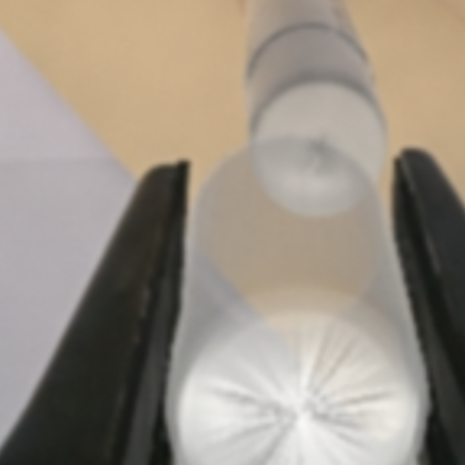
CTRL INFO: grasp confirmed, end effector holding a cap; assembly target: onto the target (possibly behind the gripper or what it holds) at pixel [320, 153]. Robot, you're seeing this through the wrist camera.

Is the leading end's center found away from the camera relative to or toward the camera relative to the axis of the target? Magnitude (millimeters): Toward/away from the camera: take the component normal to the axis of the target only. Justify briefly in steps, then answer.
Leading end at (288, 232), target at (320, 153)
Gap along the axis ≈ 23.8 mm
Pushed straight on, it lands at (281, 140)
Its miss has a component of 18.0 px toward the camera
Scale that way ≈ 6.37 px/mm
Offset = 18.0 / 6.37 = 2.8 mm
Answer: Toward, 2.8 mm

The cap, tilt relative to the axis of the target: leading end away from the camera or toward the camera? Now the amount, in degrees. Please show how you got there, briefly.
If it were straight, the cap would be seen about 31° from end-on
It's seen about 34° from end-on
Its tail end leans 34 - 31 = 3° away from the camera, so its leading end points toward the camera
Answer: Toward, 3 degrees

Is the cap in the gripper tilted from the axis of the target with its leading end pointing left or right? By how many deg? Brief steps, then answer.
Leading end at (288, 232)
20 mm back along its center line: (295, 366)
If it were straight, that would be at (297, 355)
The difference has a component of 2.5 px left
At about 9.9 px/mm, that's 2.5 / 9.9 = 0.3 mm
Its tail end leans asin(0.3 / 20) = 1° that way, so its leading end points right
Answer: Right, 1 degree

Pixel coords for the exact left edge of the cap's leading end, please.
(187, 248)

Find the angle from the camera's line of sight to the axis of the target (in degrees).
27 degrees

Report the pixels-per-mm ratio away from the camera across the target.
6.4

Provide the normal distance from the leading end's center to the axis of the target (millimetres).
6.6 mm
